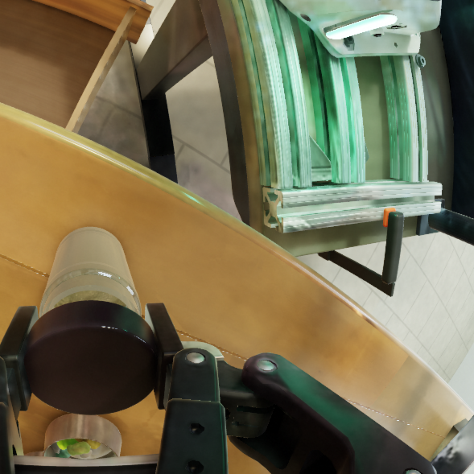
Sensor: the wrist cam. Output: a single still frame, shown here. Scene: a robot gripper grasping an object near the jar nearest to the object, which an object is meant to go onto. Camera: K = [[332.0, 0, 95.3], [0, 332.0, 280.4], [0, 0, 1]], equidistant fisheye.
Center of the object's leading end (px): [91, 351]
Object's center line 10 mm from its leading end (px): [91, 373]
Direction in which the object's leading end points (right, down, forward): [-0.01, -0.55, 0.83]
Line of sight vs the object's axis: 46°
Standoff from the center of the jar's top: 13 mm
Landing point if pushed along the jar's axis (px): [91, 332]

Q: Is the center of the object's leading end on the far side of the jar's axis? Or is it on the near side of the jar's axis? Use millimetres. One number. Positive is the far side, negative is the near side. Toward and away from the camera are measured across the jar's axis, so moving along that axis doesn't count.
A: 0

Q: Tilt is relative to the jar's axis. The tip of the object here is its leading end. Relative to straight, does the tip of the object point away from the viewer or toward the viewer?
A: toward

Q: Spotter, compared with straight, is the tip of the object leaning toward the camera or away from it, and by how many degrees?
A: Toward the camera, 11°
